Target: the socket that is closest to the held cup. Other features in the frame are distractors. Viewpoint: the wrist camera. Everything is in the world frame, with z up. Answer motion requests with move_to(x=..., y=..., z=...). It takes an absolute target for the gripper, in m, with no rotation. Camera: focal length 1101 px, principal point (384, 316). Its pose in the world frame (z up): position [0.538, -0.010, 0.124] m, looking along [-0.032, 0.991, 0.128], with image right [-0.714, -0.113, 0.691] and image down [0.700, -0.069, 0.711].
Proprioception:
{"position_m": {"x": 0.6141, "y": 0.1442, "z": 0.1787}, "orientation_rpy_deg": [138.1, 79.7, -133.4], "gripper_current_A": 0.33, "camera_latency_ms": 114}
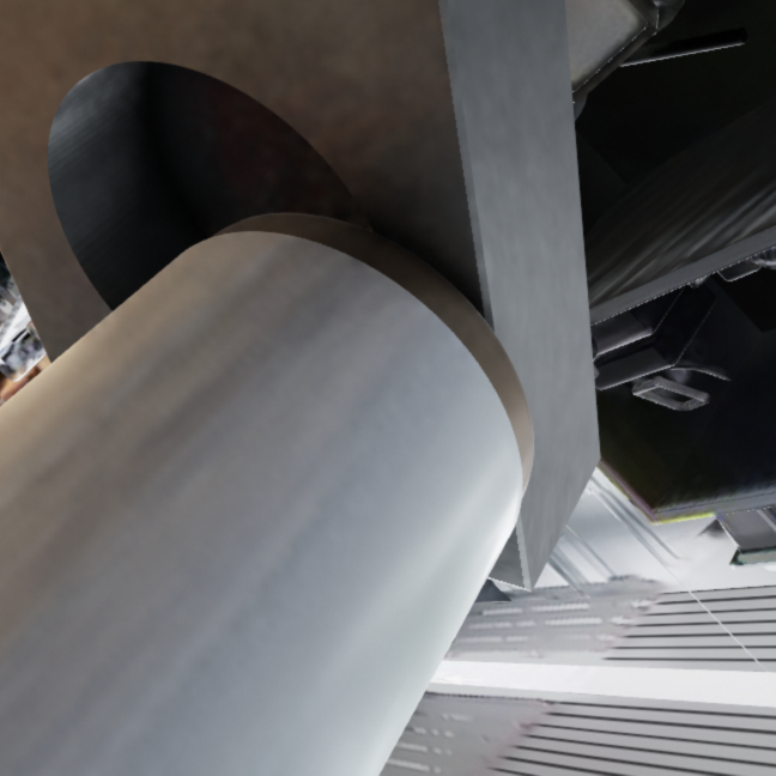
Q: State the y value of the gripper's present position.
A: 0.1442 m

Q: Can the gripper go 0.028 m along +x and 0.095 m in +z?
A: move_to(x=0.6421, y=0.1442, z=0.2737)
